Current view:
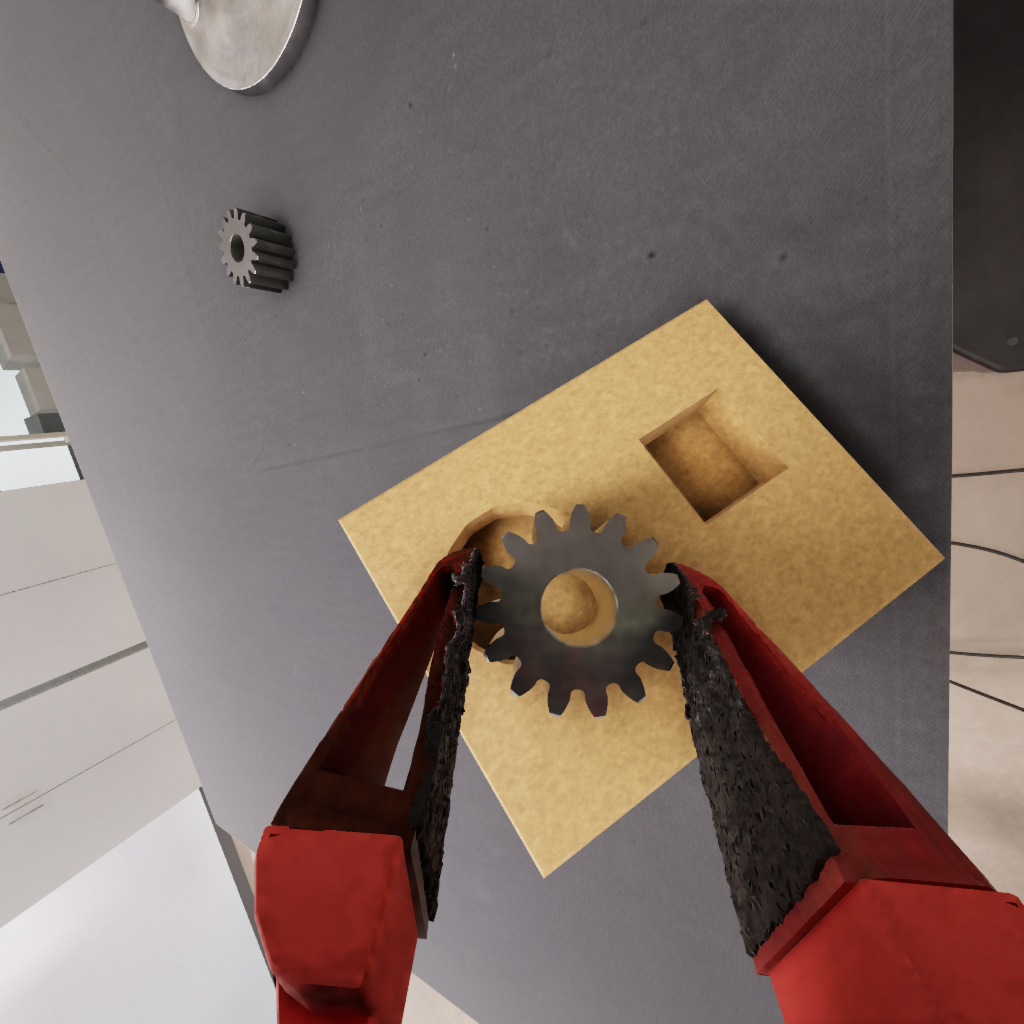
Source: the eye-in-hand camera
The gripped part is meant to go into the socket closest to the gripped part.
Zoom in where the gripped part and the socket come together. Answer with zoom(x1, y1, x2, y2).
zoom(350, 480, 750, 880)
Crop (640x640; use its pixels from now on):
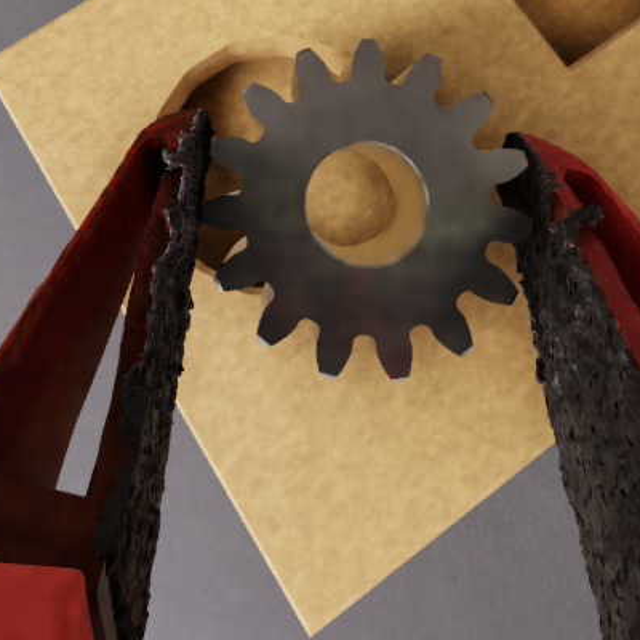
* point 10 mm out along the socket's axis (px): (280, 153)
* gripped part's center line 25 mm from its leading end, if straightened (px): (371, 189)
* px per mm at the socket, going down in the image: 5.8
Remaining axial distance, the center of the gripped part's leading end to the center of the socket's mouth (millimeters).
Hard to tell from nearly end-on: probably 0 to 12 mm. A look from the side would settle it.
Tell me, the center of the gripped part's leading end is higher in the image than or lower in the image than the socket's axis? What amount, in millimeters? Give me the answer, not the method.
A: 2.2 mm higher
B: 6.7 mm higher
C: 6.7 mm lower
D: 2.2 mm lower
C
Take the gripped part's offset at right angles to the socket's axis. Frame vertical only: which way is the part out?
Toward the bottom
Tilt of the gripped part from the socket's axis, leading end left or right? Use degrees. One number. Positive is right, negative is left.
1.6
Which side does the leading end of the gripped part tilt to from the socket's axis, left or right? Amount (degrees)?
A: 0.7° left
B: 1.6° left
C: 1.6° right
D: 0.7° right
C
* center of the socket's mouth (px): (278, 160)
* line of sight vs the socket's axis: 5.9°
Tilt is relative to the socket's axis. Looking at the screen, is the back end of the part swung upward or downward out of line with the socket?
downward
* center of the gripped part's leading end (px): (345, 198)
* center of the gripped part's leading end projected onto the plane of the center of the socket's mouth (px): (341, 199)
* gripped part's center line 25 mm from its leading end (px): (366, 203)
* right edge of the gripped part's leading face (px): (477, 198)
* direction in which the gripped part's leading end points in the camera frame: [0.02, 0.19, 0.98]
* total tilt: 4.3°
